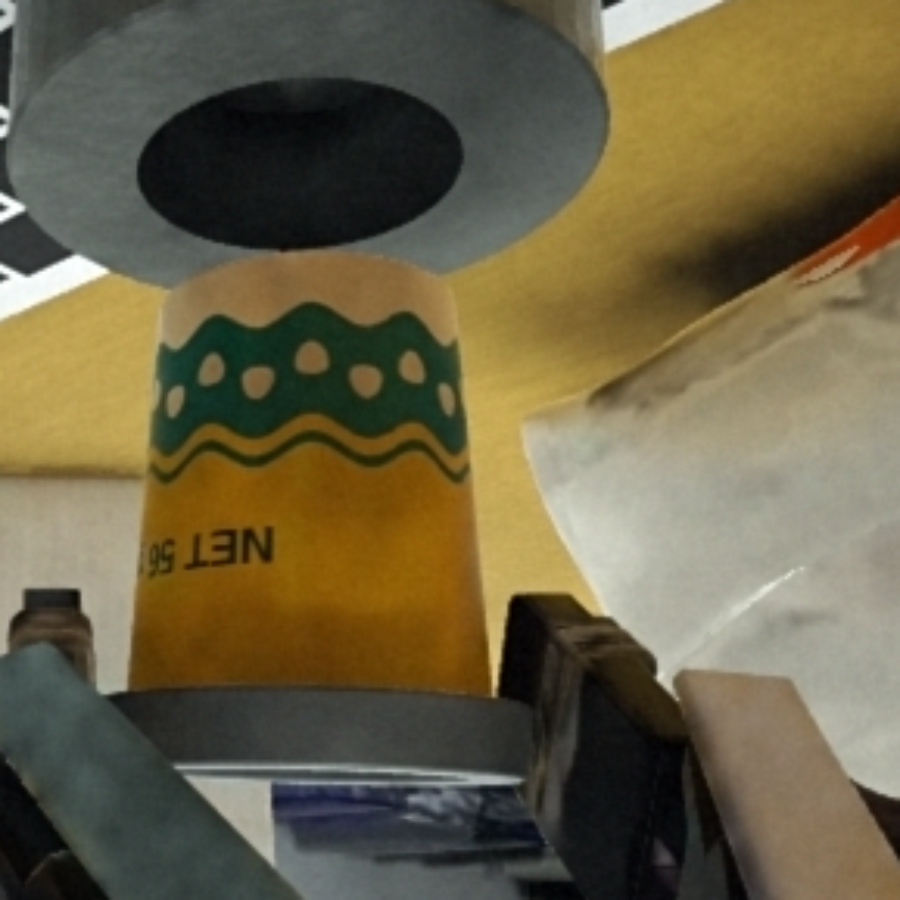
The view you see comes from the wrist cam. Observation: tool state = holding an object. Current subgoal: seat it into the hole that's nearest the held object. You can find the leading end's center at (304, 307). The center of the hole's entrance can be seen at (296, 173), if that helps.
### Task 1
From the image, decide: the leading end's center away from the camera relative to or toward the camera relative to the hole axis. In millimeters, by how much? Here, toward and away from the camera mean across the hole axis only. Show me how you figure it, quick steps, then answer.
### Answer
Leading end at (304, 307), hole at (296, 173)
Gap along the axis ≈ 15.0 mm
Pushed straight in, it lands at (303, 198)
Its miss has a component of 25.4 px away from the camera
Scale that way ≈ 4.26 px/mm
Offset = 25.4 / 4.26 = 6.0 mm
Answer: Away, 6.0 mm
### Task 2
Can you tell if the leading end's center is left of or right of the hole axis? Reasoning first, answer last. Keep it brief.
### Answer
Leading end at (304, 307), hole at (296, 173)
Gap along the axis ≈ 15.0 mm
Pushed straight in, it lands at (303, 198)
Its miss has a component of 6.5 px right
Scale that way ≈ 8.26 px/mm
Offset = 6.5 / 8.26 = 0.8 mm
Answer: Right
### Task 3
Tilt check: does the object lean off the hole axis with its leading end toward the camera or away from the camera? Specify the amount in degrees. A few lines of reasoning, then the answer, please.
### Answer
If it were straight, the object would be seen about 64° from end-on
It's seen about 69° from end-on
Its tail end leans 69 - 64 = 5° away from the camera, so its leading end points toward the camera
Answer: Toward, 5°
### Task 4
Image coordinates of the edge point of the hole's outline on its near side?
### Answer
(295, 77)
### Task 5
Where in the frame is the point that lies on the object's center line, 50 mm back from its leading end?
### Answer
(305, 718)
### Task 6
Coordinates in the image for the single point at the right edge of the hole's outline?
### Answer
(462, 164)
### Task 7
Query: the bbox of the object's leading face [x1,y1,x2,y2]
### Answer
[159, 248, 455, 355]
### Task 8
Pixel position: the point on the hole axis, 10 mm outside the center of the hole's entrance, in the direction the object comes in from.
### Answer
(297, 247)
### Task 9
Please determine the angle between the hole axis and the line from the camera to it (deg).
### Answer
59°
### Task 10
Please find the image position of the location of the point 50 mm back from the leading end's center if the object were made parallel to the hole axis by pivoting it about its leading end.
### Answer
(308, 714)
